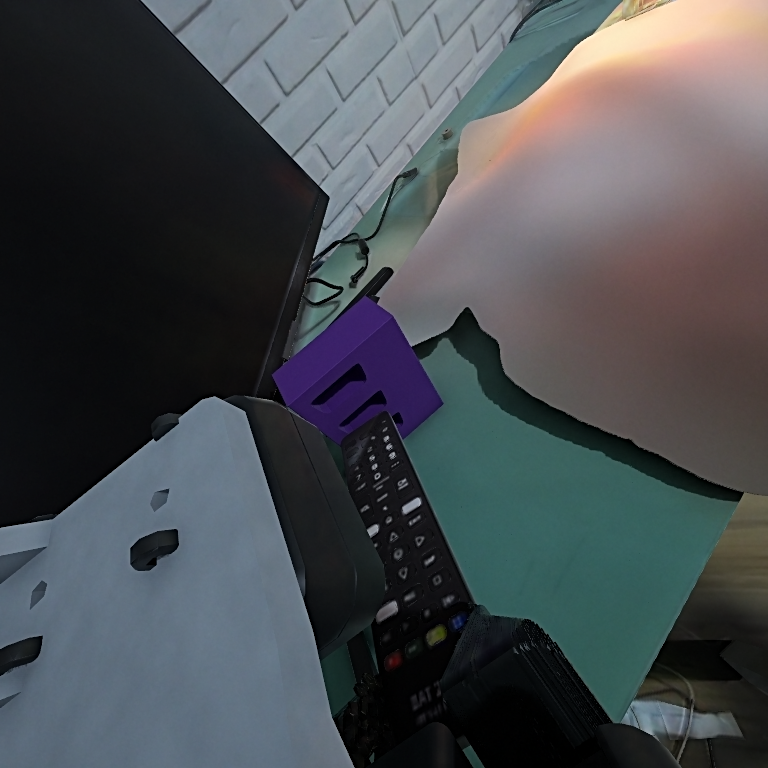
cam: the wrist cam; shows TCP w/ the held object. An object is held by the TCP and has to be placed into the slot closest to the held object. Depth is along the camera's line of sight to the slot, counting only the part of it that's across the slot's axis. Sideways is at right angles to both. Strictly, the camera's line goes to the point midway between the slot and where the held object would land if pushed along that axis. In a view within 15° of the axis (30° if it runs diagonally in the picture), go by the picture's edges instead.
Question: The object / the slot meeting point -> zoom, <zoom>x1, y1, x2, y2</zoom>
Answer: <zoom>240, 270, 590, 620</zoom>
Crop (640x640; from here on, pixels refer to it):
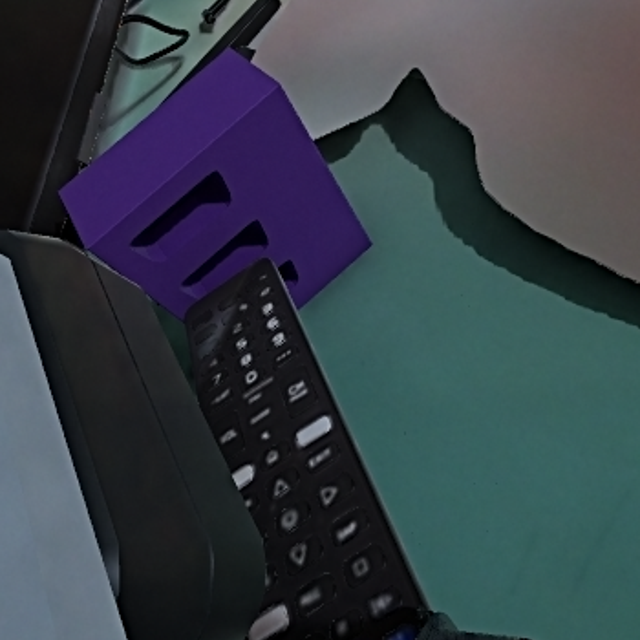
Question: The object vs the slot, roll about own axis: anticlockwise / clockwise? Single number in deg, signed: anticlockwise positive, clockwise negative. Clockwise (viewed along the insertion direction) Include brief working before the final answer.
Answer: Across its leading end, its midline runs from (197, 319) to (273, 267)
Matched to the slot, that would run from (197, 319) to (273, 267)
So it's rolled about 0°
Answer: 0
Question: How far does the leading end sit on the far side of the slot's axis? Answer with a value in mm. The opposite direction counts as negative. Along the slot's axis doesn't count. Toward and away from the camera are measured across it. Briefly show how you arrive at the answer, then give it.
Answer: Leading end at (235, 293), slot at (227, 263)
Gap along the axis ≈ 15.2 mm
Pushed straight in, it lands at (219, 272)
Its miss has a component of 2.8 px further from the camera
Scale that way ≈ 1.47 px/mm
Offset = 2.8 / 1.47 = 1.9 mm
Answer: 1.9
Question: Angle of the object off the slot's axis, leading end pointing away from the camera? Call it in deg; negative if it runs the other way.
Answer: 15
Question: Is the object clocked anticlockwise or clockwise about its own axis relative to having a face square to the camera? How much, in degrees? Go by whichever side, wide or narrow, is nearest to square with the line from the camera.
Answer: anticlockwise, 20°
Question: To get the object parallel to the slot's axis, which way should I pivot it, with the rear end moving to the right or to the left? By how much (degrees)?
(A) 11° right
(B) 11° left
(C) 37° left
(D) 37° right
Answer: A
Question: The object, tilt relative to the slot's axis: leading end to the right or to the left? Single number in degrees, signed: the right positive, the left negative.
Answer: 11
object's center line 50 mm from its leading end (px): (260, 374)
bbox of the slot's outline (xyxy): [180, 221, 267, 299]
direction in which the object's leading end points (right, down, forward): [-0.22, -0.45, 0.86]
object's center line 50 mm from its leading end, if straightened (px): (296, 377)
